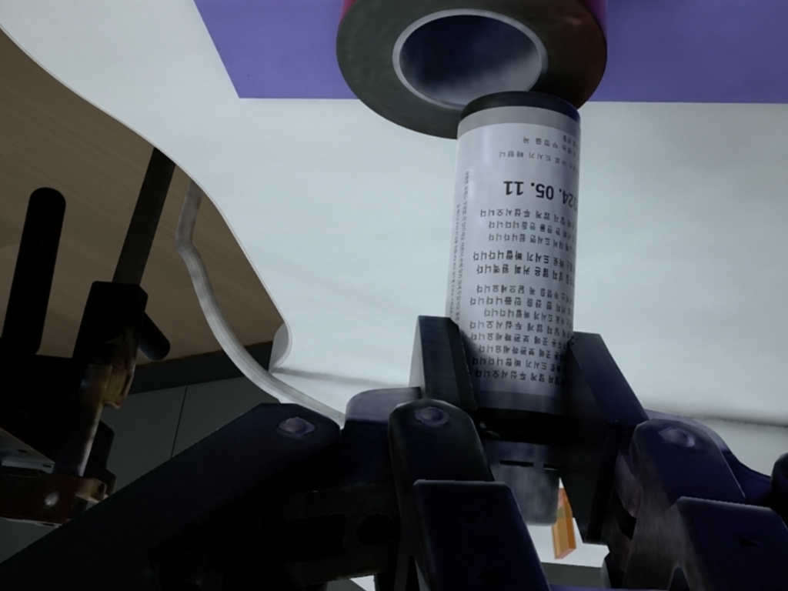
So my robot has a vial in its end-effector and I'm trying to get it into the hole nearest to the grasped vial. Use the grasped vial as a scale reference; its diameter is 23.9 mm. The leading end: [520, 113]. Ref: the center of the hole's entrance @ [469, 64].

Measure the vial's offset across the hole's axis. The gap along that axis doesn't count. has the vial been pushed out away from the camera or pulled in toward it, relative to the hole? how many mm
pushed out away from the camera, 7.8 mm
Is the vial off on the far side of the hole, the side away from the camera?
Yes
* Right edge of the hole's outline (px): [540, 68]
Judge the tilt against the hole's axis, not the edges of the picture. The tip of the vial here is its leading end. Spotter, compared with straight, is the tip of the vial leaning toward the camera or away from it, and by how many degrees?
Toward the camera, 13°
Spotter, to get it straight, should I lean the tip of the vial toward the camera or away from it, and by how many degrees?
Away from the camera, 13°
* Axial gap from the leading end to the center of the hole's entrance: 4.9 mm
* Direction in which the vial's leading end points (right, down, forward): [0.08, -0.98, 0.20]
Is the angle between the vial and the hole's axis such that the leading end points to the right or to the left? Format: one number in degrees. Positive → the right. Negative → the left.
-1
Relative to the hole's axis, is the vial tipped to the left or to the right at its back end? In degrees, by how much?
1° right
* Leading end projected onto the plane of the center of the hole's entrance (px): [521, 92]
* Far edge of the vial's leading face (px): [516, 135]
